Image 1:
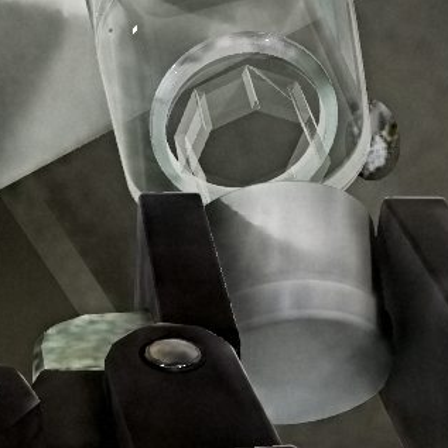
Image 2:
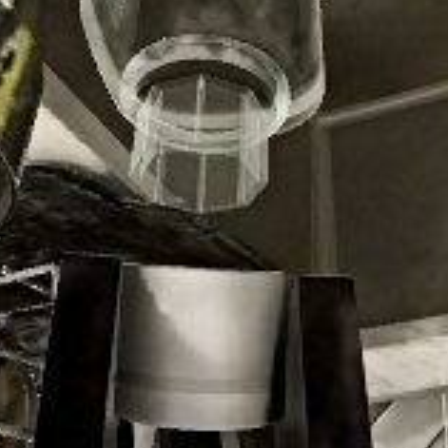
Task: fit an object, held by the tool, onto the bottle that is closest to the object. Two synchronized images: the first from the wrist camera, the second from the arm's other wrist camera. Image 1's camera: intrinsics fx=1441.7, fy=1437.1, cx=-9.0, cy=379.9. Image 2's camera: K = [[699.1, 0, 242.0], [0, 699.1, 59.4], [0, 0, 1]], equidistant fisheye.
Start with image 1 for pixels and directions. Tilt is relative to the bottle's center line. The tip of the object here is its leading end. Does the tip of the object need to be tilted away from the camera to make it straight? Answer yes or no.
yes
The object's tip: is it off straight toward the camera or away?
Toward, by 23°.
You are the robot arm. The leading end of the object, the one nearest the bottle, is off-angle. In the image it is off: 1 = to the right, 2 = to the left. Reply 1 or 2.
1
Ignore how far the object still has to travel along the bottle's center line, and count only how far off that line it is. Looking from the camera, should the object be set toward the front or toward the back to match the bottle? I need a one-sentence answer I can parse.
It should be set toward the front.
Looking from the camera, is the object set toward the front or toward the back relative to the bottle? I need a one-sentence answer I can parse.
It is set toward the back.
